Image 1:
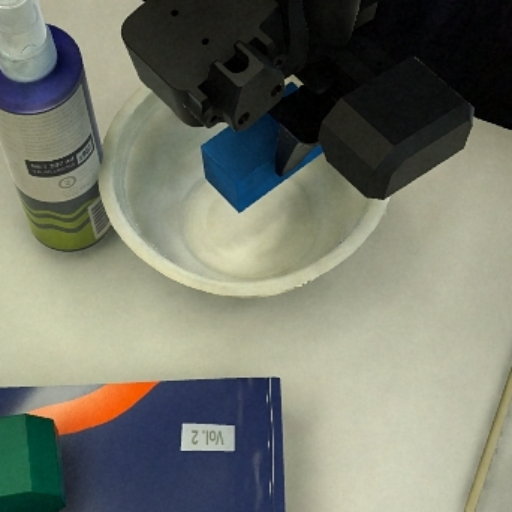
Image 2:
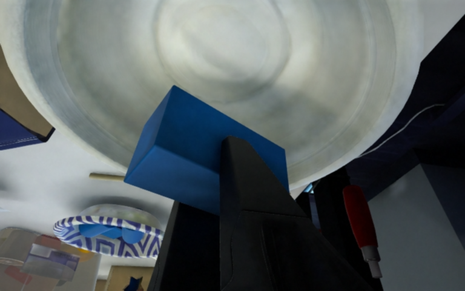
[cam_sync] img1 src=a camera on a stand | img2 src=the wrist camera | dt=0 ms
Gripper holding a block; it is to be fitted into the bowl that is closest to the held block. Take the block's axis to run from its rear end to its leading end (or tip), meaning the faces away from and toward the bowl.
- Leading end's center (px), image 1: (266, 163)
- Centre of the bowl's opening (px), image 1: (245, 165)
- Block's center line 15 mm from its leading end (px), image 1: (265, 147)
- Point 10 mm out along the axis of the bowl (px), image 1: (244, 154)
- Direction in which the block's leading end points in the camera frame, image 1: [0.07, 0.37, 0.92]
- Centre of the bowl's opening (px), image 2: (213, 116)
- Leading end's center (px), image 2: (217, 137)
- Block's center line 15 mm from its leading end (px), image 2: (214, 163)
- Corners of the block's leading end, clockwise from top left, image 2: (173, 83), (285, 149), (246, 173), (144, 124)
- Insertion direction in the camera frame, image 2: [0.03, -0.78, 0.62]
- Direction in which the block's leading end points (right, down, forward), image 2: [0.05, -0.77, 0.63]
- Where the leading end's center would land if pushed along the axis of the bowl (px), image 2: (217, 133)
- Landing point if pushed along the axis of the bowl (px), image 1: (266, 166)
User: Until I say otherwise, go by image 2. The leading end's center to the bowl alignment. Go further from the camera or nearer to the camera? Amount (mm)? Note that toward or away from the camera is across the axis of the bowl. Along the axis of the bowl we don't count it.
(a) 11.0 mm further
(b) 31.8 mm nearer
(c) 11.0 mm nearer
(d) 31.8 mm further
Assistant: c
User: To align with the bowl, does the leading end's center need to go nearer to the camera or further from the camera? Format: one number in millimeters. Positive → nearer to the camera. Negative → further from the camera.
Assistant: 11.0
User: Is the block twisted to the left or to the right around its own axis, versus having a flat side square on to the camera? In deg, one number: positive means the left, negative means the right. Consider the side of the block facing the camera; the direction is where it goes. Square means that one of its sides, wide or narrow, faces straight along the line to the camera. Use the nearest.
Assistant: -30
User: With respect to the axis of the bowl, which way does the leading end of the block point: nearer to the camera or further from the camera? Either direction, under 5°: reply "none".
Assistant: none
